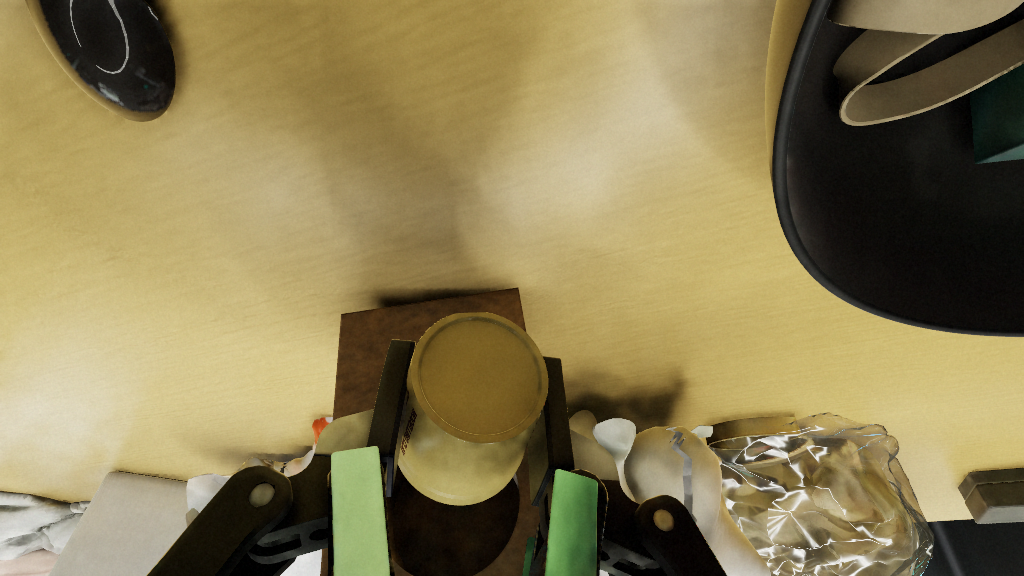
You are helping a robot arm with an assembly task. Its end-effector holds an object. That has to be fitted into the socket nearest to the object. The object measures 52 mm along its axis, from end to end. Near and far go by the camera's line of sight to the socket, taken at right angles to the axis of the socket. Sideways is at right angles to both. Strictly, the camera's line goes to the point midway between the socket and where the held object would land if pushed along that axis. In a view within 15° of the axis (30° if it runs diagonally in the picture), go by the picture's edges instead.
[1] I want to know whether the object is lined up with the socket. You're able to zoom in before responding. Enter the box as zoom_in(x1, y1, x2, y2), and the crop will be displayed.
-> zoom_in(310, 236, 650, 576)
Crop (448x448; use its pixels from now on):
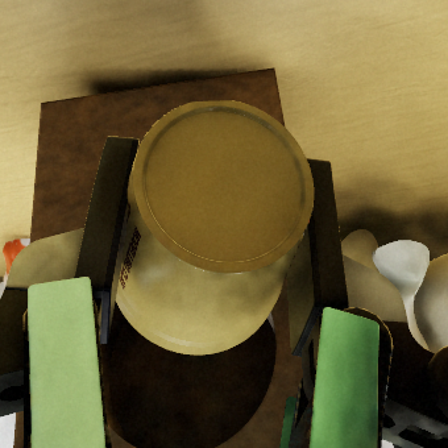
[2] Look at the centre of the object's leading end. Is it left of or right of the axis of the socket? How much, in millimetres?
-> 13.2 mm right
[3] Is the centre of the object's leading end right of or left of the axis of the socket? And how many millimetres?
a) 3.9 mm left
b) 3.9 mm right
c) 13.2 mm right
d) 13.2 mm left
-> c
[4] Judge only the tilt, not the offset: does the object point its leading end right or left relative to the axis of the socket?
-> left
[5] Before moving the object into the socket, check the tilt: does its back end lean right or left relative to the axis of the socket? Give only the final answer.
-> right
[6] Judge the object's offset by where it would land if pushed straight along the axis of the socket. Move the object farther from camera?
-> No
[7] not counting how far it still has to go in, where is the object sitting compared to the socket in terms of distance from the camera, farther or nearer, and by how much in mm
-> farther, 11.4 mm
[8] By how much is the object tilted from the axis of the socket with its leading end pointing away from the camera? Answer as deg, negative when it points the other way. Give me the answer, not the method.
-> 9
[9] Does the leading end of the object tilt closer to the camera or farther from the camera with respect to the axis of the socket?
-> farther
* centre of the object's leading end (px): (196, 259)
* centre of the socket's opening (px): (180, 344)
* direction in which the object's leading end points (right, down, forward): [-0.20, 0.56, 0.81]
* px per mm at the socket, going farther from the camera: 3.7
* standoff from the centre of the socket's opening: 17.4 mm
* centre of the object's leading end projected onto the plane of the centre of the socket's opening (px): (205, 282)
